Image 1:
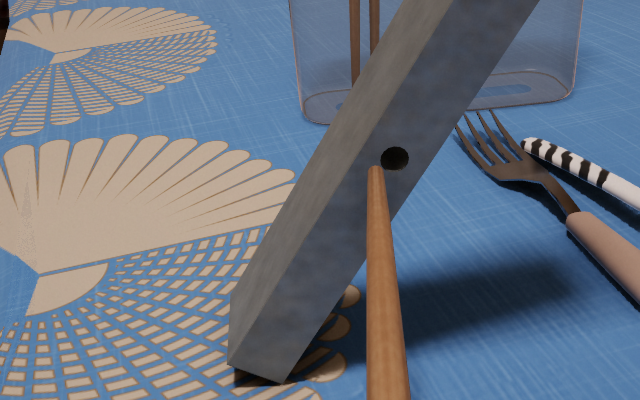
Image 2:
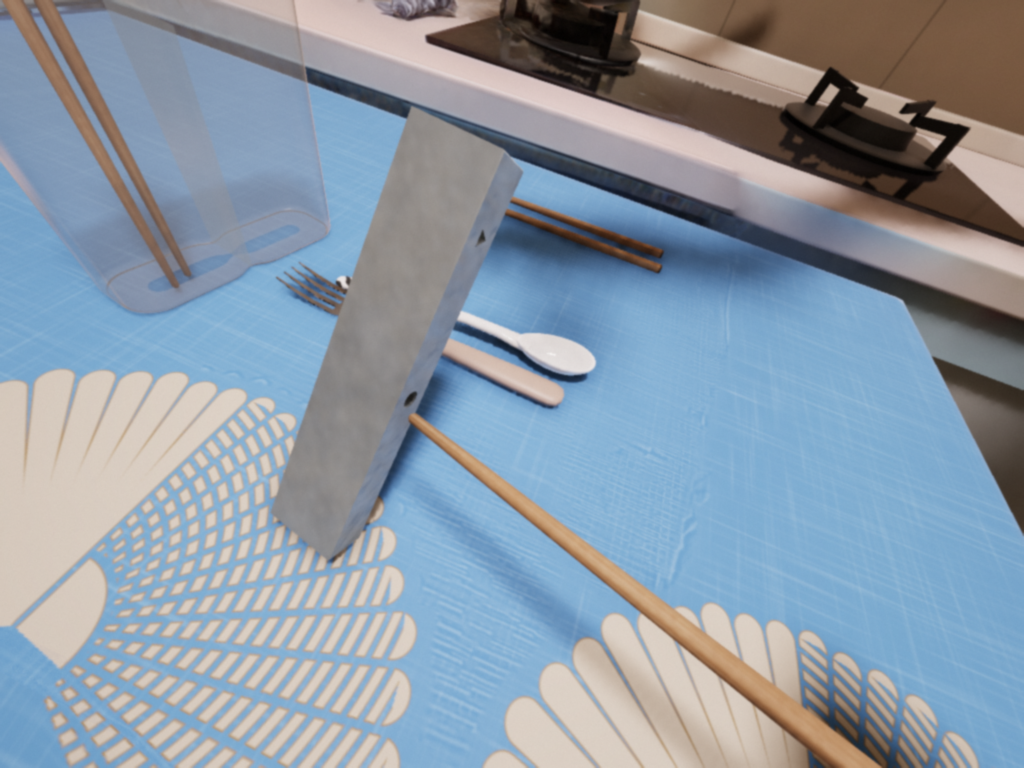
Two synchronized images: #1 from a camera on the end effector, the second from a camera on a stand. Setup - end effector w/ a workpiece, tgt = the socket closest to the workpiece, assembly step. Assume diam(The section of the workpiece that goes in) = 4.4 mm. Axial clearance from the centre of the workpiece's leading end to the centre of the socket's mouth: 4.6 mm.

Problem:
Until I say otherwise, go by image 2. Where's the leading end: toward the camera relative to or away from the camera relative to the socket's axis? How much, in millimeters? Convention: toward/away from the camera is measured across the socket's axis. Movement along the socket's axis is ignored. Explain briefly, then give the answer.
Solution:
Image 2: leading end at (410, 416), socket at (410, 399)
Image 1: leading end at (375, 171), socket at (394, 159)
Let g be the gap along the axis, d the offset away from image 2's camera, and s the offset downward in image 2
s ≈ 4.7 mm
In image 2 it looks 3.4 mm out along the axis: 0.92 g + 0.39 d - 0.01 s = 3.4
In image 1 it looks 1.0 mm out along the axis: 0.47 g + 0.87 d + 0.16 s = 1.0
Solving: g = 4.7 mm, d = -2.3 mm
So: toward, 2.3 mm

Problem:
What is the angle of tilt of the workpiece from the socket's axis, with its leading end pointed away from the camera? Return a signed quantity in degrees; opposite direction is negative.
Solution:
8

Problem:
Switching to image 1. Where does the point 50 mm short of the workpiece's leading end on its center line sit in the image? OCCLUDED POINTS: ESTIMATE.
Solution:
(381, 281)

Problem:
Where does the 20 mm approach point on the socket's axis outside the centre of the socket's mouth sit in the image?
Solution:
(410, 200)

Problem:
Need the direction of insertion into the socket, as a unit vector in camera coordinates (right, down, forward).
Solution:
[-0.08, -0.48, 0.87]

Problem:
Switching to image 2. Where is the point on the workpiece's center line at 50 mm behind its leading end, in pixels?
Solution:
(526, 507)

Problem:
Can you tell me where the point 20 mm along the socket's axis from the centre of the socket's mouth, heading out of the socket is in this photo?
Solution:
(455, 430)

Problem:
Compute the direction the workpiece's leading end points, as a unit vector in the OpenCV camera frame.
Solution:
[-0.78, -0.51, 0.36]

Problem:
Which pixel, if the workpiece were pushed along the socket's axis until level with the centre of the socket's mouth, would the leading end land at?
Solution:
(400, 409)

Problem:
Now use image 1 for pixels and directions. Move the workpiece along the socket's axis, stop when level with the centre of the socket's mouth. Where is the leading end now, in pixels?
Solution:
(372, 162)

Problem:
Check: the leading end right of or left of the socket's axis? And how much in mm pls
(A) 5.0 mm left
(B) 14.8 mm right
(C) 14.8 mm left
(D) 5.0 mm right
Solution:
A
